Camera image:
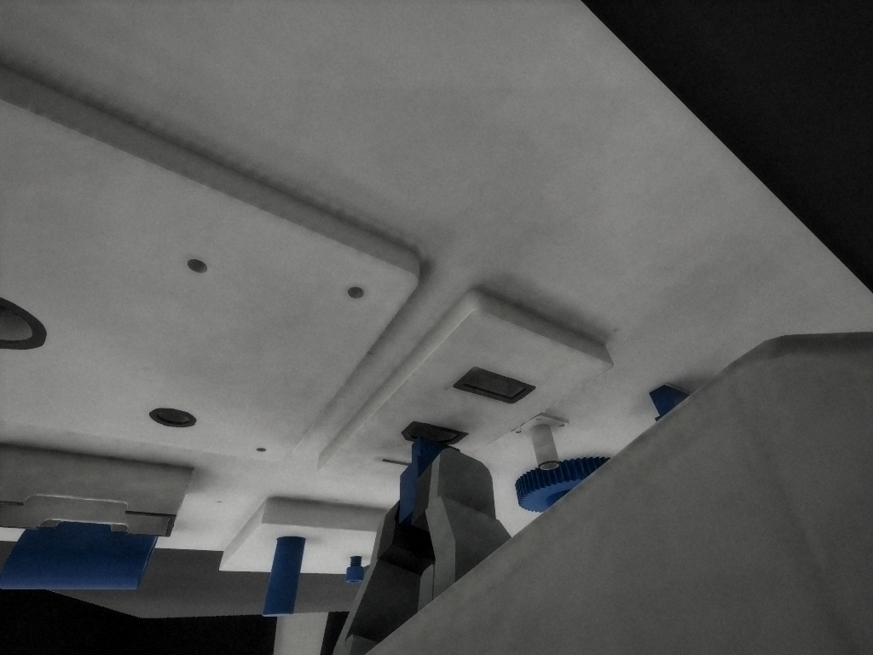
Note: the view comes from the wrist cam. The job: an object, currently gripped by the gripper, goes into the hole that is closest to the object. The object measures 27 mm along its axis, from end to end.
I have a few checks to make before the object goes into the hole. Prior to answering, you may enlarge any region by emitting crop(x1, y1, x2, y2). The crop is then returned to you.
crop(370, 380, 480, 490)
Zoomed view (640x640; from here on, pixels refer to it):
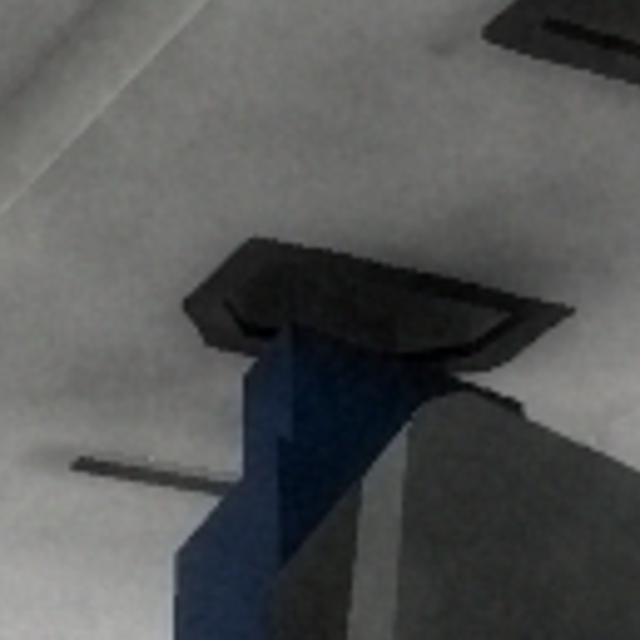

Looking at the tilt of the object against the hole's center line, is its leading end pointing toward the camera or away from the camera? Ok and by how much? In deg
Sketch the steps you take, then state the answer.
If it were straight, the object would be seen about 67° from end-on
It's seen about 52° from end-on
Its back end leans 67 - 52 = 15° toward the camera, so its leading end points away from the camera
Final answer: 15° away

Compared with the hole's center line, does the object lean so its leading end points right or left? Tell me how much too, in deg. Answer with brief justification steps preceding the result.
Leading end at (376, 398)
10 mm back along its center line: (385, 539)
If it were straight, that would be at (384, 561)
The difference has a component of 2.1 px right
At about 17.01 px/mm, that's 2.1 / 17.01 = 0.1 mm
Its back end leans asin(0.1 / 10) = 1° that way, so its leading end points left
Final answer: 1° left

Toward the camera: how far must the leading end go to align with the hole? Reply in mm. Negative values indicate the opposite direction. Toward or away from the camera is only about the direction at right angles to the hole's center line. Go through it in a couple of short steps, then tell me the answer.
Leading end at (376, 398), hole at (362, 321)
Gap along the axis ≈ 3.9 mm
Pushed straight in, it lands at (373, 339)
Its miss has a component of 18.4 px away from the camera
Scale that way ≈ 6.83 px/mm
Offset = 18.4 / 6.83 = 2.7 mm
Final answer: 2.7

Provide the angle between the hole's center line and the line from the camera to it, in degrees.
65

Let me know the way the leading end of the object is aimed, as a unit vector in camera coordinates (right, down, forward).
[-0.06, -0.55, 0.83]

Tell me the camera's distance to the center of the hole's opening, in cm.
13.9 cm

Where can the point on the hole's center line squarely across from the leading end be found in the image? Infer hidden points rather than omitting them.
(365, 380)
